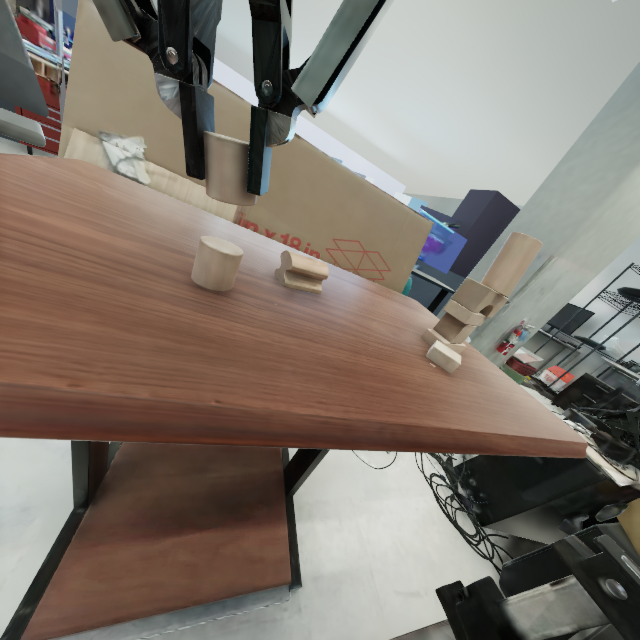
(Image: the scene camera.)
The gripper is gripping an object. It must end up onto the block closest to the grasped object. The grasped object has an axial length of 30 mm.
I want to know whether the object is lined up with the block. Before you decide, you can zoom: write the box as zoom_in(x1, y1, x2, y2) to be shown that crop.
zoom_in(120, 110, 310, 300)
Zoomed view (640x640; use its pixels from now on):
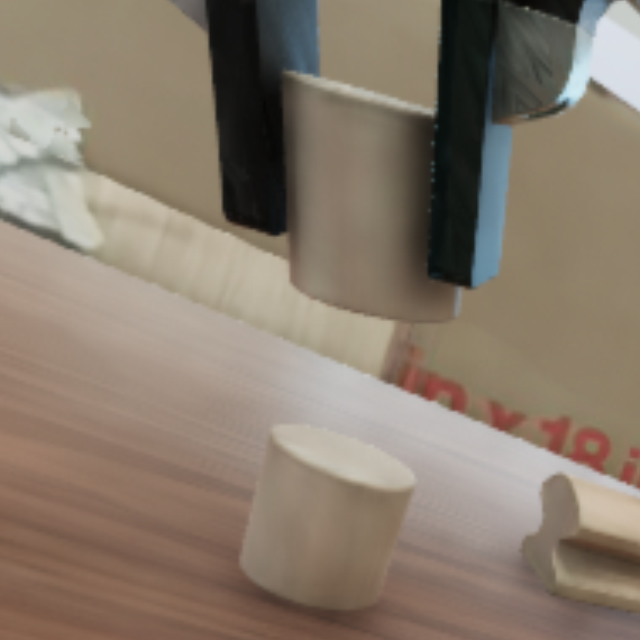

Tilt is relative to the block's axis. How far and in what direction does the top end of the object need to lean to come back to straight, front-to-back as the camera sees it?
5° away from the camera

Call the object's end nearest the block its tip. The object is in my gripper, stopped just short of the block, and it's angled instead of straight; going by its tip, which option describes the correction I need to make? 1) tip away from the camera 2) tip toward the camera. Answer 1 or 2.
2

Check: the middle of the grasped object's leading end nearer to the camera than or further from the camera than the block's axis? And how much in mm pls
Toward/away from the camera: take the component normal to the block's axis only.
Can't tell exactly from this view: probably between 14.0 mm nearer and 3.0 mm nearer. A closer look or another angle would help.

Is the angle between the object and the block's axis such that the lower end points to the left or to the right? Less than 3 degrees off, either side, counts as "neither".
right

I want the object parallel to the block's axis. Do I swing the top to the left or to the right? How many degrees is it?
13 degrees right

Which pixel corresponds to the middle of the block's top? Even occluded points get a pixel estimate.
(346, 454)

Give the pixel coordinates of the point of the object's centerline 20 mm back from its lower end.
(379, 170)

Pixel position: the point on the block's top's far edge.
(351, 436)

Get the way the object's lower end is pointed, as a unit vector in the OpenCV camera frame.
[-0.24, 0.78, 0.58]

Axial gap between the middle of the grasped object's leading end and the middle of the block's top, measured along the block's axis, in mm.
31.4 mm

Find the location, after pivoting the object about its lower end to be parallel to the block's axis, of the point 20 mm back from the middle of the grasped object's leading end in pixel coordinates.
(408, 181)

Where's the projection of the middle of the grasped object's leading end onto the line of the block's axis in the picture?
(387, 300)

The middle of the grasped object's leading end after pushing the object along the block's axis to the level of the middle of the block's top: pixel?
(336, 459)
